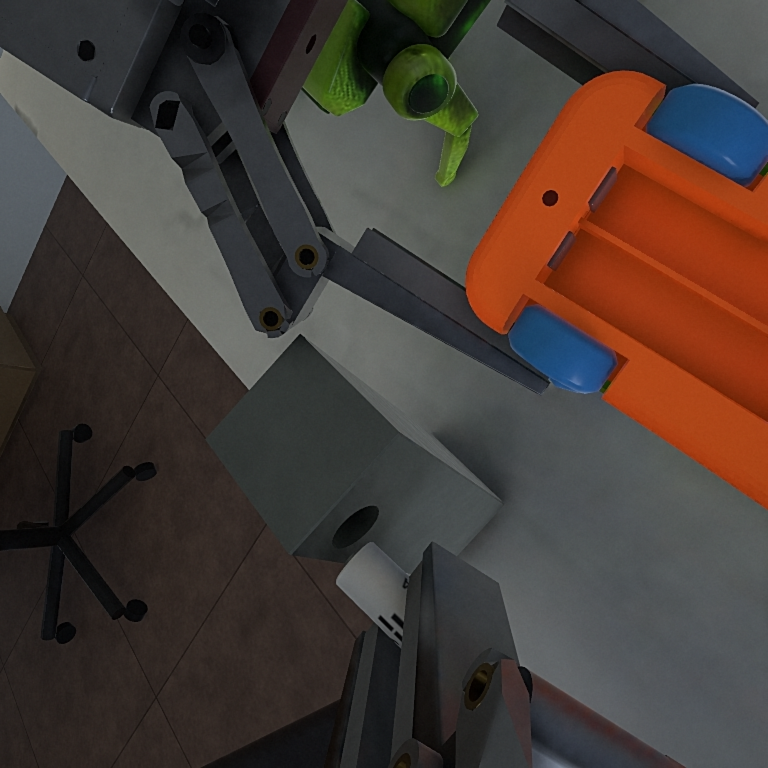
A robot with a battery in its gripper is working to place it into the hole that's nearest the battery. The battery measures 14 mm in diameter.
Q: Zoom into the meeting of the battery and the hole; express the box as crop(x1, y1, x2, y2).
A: crop(280, 460, 440, 620)
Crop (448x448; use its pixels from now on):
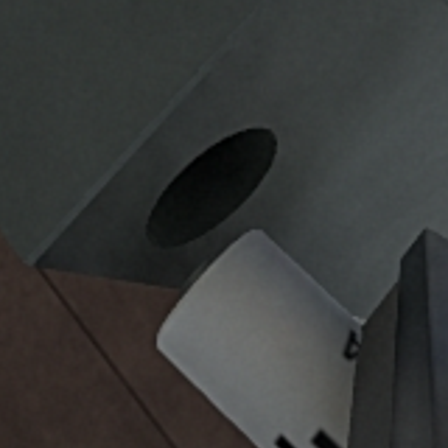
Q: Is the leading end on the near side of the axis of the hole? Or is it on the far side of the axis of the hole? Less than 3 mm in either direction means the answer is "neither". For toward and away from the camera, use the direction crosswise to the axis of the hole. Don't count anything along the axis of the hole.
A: far side
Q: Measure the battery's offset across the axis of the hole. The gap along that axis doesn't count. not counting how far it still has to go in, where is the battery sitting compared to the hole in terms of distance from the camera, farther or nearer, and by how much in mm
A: farther, 4.3 mm
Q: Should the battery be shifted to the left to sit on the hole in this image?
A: No
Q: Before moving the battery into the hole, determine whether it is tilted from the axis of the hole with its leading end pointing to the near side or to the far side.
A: near side
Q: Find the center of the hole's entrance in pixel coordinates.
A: (212, 188)
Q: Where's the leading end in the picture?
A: (196, 275)
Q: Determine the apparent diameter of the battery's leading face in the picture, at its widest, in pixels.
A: 148 px
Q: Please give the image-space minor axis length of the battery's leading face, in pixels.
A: 20 px
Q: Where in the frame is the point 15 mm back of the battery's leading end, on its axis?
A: (315, 390)
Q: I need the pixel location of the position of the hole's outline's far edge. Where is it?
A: (232, 213)
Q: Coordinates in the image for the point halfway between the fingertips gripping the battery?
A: (406, 447)
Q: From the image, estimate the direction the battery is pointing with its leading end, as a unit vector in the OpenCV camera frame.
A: [-0.74, -0.61, 0.28]
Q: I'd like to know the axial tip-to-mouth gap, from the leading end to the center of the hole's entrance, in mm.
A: 3.6 mm
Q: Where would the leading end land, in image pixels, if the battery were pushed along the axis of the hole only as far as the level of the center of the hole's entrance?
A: (174, 246)
